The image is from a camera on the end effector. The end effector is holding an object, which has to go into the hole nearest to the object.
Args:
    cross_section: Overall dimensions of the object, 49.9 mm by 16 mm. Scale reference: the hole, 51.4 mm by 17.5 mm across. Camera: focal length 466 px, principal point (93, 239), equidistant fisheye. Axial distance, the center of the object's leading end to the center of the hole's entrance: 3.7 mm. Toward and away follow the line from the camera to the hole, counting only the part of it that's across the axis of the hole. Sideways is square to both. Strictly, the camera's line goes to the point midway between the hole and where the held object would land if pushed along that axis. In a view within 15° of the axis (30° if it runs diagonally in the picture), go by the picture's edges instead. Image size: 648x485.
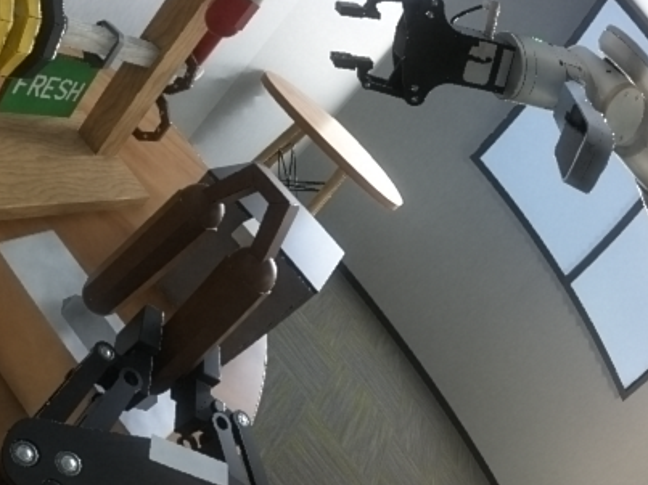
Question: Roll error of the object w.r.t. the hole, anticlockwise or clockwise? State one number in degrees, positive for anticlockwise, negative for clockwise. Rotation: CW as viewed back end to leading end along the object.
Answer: -9
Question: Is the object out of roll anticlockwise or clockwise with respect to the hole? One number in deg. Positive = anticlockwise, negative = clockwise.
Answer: -9
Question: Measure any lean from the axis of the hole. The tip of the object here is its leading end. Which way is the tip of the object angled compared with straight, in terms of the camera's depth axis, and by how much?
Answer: Toward the camera, 6°
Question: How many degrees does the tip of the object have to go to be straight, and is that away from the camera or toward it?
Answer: 6°, away from the camera
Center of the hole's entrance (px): (109, 351)
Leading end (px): (114, 344)
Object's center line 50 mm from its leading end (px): (208, 255)
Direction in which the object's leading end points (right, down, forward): [-0.55, 0.67, 0.50]
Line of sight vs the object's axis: 52 degrees
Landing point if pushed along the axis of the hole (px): (109, 349)
